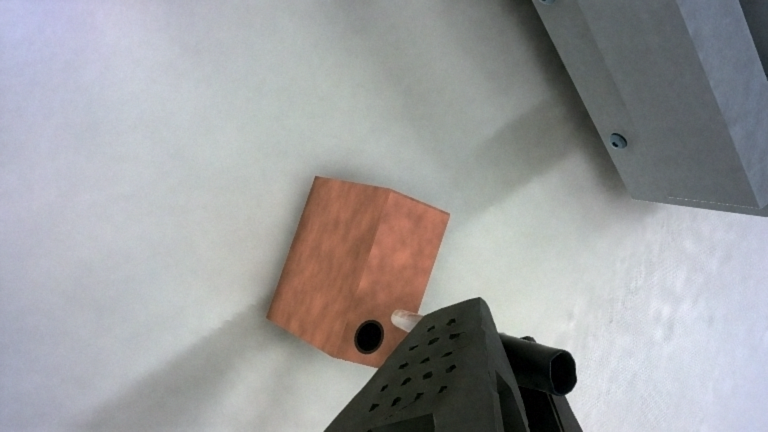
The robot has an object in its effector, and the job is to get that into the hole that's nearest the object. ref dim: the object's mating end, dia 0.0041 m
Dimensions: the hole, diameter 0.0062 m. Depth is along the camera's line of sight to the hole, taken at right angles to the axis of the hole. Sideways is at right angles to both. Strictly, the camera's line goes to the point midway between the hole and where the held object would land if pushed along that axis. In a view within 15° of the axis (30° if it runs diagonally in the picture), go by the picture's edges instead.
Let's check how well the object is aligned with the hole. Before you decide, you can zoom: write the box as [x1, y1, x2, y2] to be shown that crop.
[300, 240, 440, 380]
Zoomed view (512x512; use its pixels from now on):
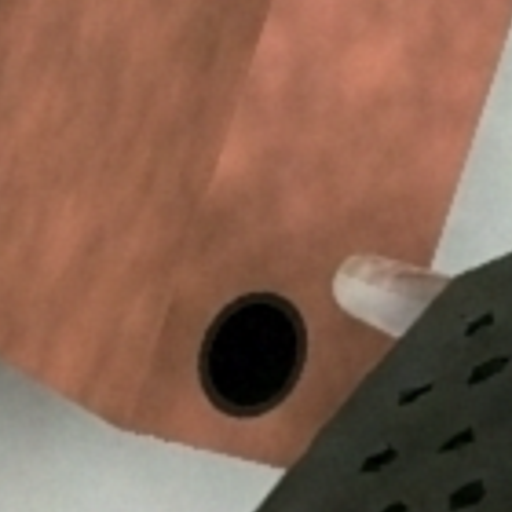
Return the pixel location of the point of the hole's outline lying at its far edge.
(292, 372)
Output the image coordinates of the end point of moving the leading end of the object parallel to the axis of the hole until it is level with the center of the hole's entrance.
(259, 242)
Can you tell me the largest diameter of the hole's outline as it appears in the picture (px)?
107 px
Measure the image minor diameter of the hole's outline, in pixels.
84 px
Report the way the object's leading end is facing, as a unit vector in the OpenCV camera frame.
[-0.58, -0.06, 0.81]
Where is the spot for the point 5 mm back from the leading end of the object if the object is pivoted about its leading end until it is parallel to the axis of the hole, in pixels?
(402, 304)
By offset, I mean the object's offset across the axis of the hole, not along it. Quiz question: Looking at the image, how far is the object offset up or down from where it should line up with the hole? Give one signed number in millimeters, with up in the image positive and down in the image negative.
+6.1 mm
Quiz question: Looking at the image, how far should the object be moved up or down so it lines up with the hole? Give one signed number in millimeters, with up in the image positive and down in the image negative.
-6.1 mm
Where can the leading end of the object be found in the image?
(351, 282)
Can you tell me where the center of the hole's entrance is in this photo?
(253, 355)
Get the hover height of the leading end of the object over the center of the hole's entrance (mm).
9.8 mm
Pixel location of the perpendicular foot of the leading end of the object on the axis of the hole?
(344, 400)
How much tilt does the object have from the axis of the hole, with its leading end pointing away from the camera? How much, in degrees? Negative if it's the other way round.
-1
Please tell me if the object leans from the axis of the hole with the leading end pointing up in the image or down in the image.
down
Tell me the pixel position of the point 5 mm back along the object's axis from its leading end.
(406, 298)
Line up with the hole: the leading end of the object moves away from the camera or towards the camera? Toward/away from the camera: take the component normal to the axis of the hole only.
away
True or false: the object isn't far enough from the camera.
True
